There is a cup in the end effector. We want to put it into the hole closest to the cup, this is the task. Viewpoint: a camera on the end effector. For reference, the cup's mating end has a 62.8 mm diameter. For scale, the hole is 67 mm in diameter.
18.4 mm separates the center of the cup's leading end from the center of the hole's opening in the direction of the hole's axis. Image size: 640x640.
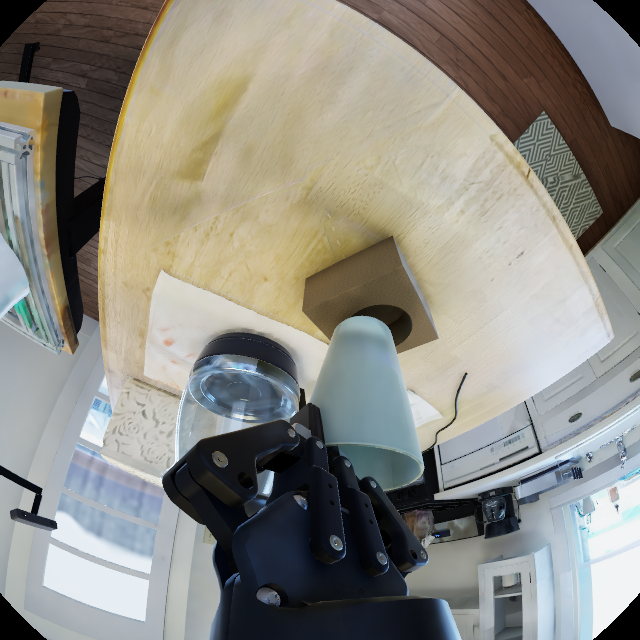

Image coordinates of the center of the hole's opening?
[379, 329]

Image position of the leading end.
[362, 338]

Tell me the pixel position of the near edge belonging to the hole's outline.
[376, 304]

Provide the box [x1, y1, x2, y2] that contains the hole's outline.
[344, 304, 412, 350]

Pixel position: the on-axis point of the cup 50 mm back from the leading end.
[360, 381]

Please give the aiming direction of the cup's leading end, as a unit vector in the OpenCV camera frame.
[0.13, -0.63, 0.77]

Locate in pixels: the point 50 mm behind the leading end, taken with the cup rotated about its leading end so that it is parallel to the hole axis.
[365, 385]

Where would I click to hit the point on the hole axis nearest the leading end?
[381, 344]

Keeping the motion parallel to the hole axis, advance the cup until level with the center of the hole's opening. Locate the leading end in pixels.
[361, 324]

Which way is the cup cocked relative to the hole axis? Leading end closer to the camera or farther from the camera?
farther

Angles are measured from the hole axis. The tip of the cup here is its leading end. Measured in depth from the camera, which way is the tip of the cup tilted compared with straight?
Away from the camera

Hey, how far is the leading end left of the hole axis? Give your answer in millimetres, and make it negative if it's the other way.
16.6

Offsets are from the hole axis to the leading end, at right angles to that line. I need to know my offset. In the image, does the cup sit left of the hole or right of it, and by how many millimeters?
Left of it, 16.6 mm

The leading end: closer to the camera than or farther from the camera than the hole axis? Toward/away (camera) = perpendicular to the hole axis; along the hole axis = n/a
closer

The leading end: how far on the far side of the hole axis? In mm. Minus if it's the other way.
-11.1

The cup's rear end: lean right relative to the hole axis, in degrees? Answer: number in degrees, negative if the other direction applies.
-4

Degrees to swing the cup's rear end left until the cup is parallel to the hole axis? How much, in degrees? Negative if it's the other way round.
-4
